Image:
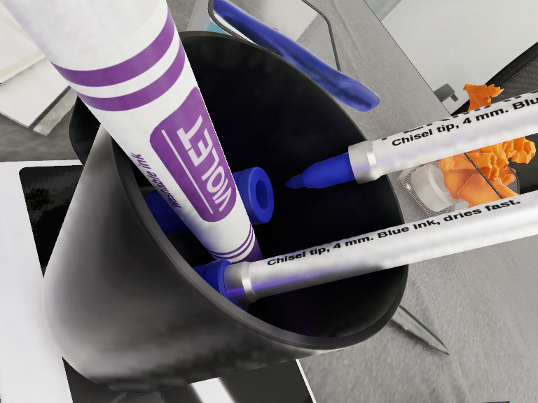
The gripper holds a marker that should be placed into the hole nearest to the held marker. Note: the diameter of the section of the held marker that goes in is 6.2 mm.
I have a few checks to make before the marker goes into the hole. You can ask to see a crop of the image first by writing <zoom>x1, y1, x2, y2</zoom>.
<zoom>220, 90, 400, 270</zoom>
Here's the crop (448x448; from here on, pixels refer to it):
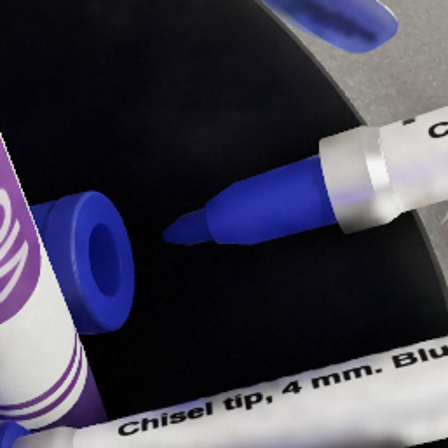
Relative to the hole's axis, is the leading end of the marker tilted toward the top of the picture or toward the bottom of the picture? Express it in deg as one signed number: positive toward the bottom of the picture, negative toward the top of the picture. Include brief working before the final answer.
Leading end at [164, 236]
30 mm back along its center line: [391, 171]
If it were straight, that would be at [396, 195]
The difference has a component of 24.8 px toward the top of the picture
At about 8.37 px/mm, that's 24.8 / 8.37 = 3.0 mm
Its back end leans asin(3.0 / 30) = 6° that way, so its leading end points toward the bottom of the picture
Final answer: 6
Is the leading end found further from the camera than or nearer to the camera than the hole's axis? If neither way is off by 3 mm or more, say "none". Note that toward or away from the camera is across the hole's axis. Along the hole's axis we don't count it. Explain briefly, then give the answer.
Leading end at [164, 236], hole at [105, 260]
Gap along the axis ≈ 8.1 mm
Pushed straight in, it lands at [110, 246]
Its miss has a component of 6.6 px further from the camera
Scale that way ≈ 3.05 px/mm
Offset = 6.6 / 3.05 = 2.2 mm
Final answer: none
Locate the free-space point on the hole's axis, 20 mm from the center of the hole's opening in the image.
[248, 236]
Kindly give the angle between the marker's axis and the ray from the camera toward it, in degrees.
71
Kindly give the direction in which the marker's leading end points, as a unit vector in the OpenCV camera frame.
[-0.89, 0.24, 0.39]
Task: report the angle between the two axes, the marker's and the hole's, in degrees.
6
